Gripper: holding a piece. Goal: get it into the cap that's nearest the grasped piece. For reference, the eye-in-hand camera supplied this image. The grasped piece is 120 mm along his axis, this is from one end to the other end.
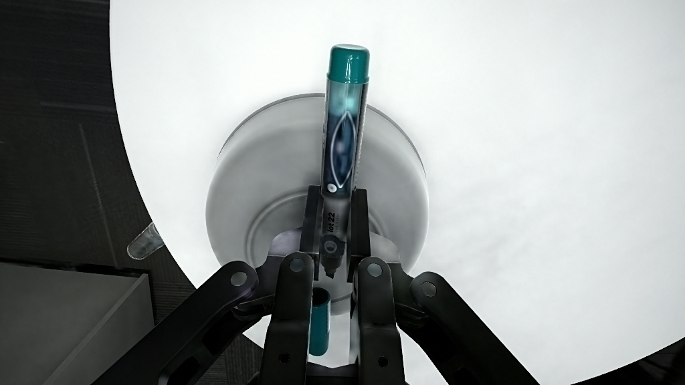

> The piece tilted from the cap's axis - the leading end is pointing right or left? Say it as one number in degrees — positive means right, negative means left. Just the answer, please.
0
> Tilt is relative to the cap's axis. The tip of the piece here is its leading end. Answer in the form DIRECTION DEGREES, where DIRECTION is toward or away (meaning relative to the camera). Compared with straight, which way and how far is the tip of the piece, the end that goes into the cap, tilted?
away 12
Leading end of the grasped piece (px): (331, 276)
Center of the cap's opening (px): (316, 296)
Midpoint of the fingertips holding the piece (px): (336, 201)
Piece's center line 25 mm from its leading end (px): (334, 245)
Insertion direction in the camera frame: [-0.08, 0.92, 0.39]
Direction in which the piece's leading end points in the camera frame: [-0.08, 0.81, 0.57]
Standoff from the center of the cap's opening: 15.7 mm
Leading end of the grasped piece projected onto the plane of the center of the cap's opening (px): (329, 297)
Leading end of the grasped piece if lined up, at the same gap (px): (318, 275)
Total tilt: 12°
